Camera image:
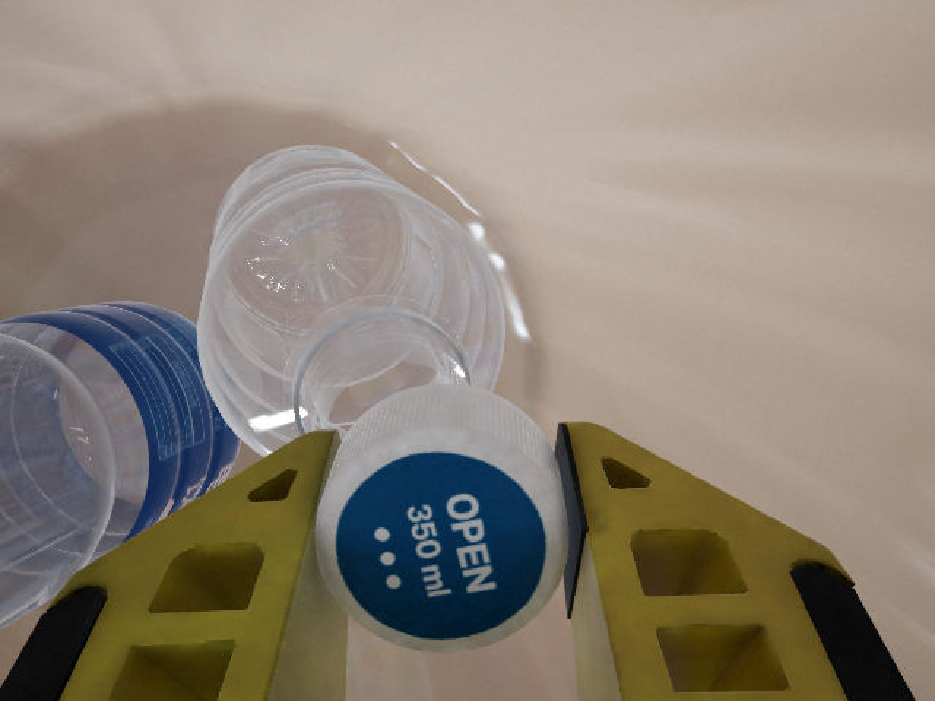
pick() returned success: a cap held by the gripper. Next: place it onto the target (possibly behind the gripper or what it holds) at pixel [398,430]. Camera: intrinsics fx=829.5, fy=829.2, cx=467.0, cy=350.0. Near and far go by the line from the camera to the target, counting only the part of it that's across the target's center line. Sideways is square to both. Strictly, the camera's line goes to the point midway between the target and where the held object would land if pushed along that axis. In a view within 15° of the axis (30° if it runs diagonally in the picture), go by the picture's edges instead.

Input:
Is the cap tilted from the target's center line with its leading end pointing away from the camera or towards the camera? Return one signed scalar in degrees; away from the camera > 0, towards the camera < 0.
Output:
+7
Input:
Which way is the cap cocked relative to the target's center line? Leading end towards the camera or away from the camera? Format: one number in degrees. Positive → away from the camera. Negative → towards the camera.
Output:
+7
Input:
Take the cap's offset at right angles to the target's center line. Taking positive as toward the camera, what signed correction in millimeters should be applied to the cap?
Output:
+1 mm
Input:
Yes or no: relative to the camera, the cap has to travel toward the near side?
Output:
Yes
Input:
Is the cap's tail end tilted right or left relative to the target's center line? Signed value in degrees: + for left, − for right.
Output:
+14
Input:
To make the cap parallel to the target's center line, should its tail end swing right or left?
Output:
Right
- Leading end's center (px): (446, 491)
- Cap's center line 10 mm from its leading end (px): (442, 528)
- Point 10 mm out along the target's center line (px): (410, 458)
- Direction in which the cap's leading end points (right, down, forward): [0.01, -0.29, 0.96]
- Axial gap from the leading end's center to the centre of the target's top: 20 mm
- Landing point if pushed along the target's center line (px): (416, 431)
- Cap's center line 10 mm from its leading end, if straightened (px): (464, 529)
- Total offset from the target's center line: 3 mm
